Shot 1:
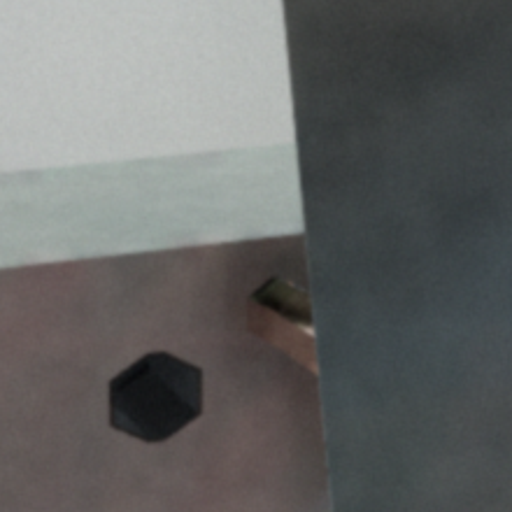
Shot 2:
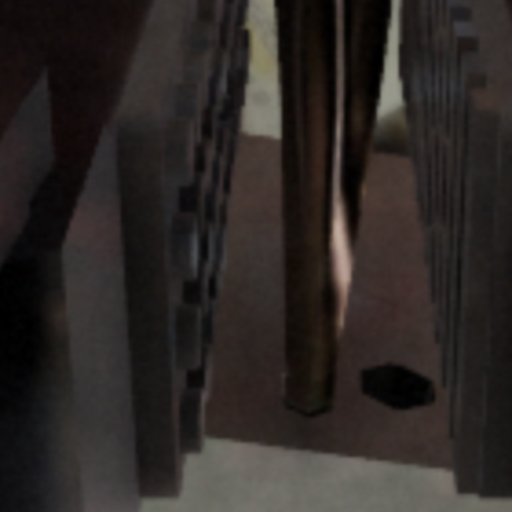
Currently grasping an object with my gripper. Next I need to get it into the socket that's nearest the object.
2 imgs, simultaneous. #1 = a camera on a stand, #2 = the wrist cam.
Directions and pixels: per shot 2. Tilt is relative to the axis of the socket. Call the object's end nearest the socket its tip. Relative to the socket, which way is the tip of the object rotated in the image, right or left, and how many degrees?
Right, 7 degrees
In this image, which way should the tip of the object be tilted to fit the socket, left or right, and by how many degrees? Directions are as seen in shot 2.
Left, 7 degrees
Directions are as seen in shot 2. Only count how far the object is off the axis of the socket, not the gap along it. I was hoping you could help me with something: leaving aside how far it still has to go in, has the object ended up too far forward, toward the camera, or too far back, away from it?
forward
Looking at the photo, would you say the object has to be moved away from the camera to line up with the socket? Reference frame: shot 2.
Yes
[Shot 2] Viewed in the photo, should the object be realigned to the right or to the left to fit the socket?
Right
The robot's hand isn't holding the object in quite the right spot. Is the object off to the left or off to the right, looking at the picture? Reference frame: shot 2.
It's off to the left.
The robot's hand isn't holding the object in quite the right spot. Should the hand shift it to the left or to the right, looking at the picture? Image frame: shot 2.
It should shift it to the right.
